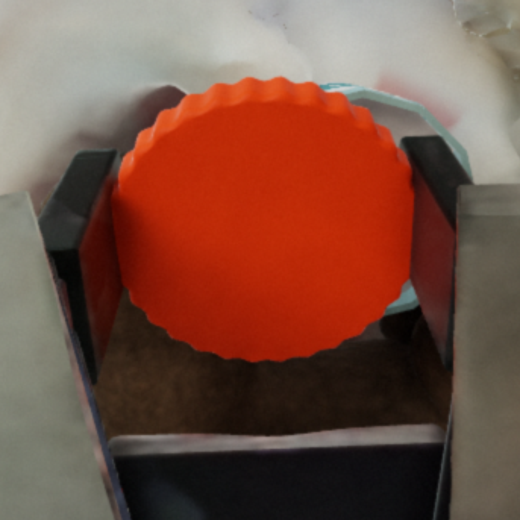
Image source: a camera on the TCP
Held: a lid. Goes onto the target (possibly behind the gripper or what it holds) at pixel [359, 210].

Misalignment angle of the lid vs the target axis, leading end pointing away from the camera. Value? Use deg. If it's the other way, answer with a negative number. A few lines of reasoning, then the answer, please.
Leading end at [264, 216]
10 mm back along its center line: [266, 249]
If it were straight, that would be at [266, 234]
The difference has a component of 15.3 px away from the camera
At about 6.04 px/mm, that's 15.3 / 6.04 = 2.5 mm
Its tail end leans asin(2.5 / 10) = 14° that way, so its leading end points toward the camera
=> -14
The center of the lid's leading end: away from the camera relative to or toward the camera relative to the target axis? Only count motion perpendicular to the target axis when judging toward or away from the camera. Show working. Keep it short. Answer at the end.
Leading end at [264, 216], target at [359, 210]
Gap along the axis ≈ 15.6 mm
Pushed straight on, it lands at [263, 194]
Its miss has a component of 42.3 px toward the camera
Scale that way ≈ 5.07 px/mm
Offset = 42.3 / 5.07 = 8.3 mm
=> Toward
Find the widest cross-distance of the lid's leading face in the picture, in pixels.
304 px
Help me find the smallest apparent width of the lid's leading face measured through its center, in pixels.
261 px
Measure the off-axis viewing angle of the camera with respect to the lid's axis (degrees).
31 degrees
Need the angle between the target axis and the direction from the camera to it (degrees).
17 degrees
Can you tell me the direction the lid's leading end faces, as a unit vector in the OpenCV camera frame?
[-0.02, -0.45, 0.89]
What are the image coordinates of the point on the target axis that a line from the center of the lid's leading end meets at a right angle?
[371, 234]
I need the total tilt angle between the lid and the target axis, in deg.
15 degrees
